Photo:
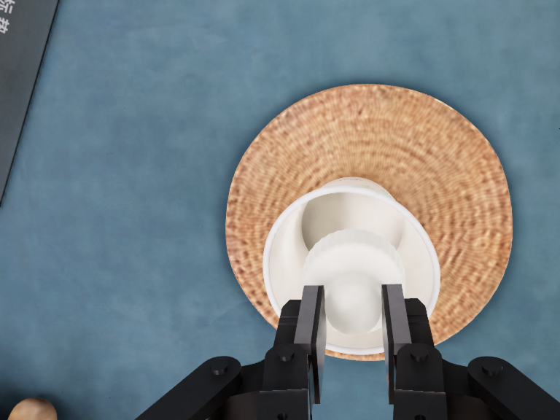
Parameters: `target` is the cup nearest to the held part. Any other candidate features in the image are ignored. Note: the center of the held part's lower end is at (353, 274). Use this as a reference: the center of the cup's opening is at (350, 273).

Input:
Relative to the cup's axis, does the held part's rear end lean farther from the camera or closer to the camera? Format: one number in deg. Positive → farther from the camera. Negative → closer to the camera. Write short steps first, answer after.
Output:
Leading end at (353, 274)
30 mm back along its center line: (353, 314)
If it were straight, that would be at (351, 304)
The difference has a component of 10.1 px farther from the camera
At about 2.77 px/mm, that's 10.1 / 2.77 = 3.6 mm
Its rear end leans asin(3.6 / 30) = 7° that way, so its leading end points closer to the camera
So: 7
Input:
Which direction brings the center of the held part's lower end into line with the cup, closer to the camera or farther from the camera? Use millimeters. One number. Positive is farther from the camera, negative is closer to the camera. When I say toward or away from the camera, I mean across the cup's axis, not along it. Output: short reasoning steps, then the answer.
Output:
Leading end at (353, 274), cup at (350, 273)
Gap along the axis ≈ 14.2 mm
Pushed straight in, it lands at (353, 263)
Its miss has a component of 10.6 px closer to the camera
Scale that way ≈ 2.33 px/mm
Offset = 10.6 / 2.33 = 4.5 mm
So: 4.5
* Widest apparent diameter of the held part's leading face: 101 px
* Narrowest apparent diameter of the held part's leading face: 90 px
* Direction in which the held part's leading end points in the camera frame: [0.12, -0.34, 0.93]
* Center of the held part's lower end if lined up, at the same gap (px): (350, 285)
